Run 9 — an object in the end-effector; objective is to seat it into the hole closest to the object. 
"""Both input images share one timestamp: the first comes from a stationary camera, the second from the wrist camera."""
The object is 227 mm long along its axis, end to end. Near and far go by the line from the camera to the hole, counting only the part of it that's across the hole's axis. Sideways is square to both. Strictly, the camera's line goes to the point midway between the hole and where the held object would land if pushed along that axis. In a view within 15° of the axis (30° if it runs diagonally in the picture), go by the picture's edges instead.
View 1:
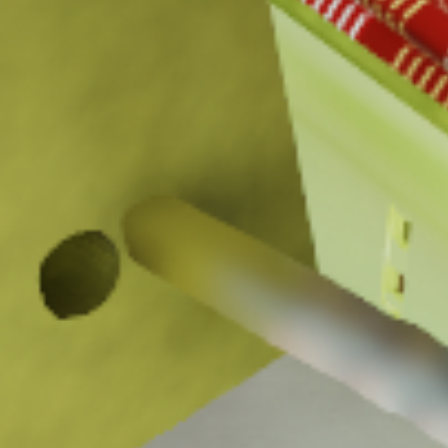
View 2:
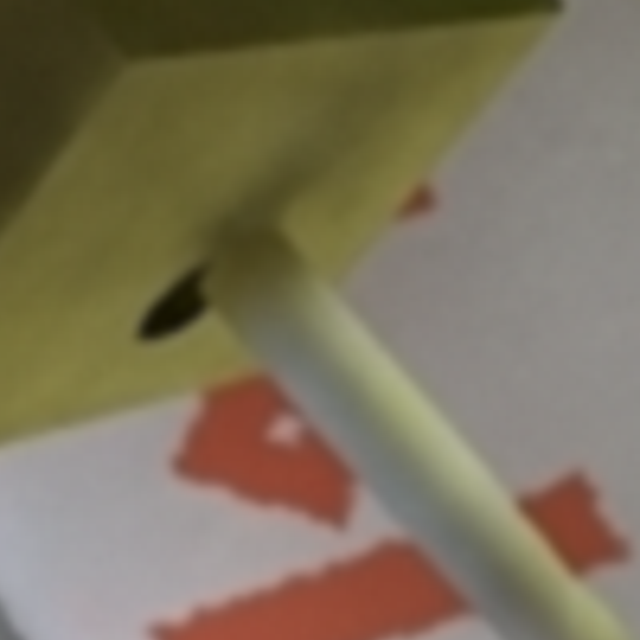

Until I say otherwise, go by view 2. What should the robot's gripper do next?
Shift the object 4.0 mm to the left and 5.1 mm away from the viewer. Then push it straight in.
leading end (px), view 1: (145, 224)
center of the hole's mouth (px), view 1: (79, 275)
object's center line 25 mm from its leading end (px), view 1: (350, 339)
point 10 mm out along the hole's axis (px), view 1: (148, 319)
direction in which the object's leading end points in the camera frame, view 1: [-0.67, -0.29, 0.69]
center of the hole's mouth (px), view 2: (186, 301)
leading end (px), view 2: (233, 253)
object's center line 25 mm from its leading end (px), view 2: (503, 569)
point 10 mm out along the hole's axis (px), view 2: (287, 422)
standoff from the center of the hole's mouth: 1.4 mm
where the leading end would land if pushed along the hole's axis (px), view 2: (219, 237)
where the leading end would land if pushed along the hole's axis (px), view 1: (136, 219)
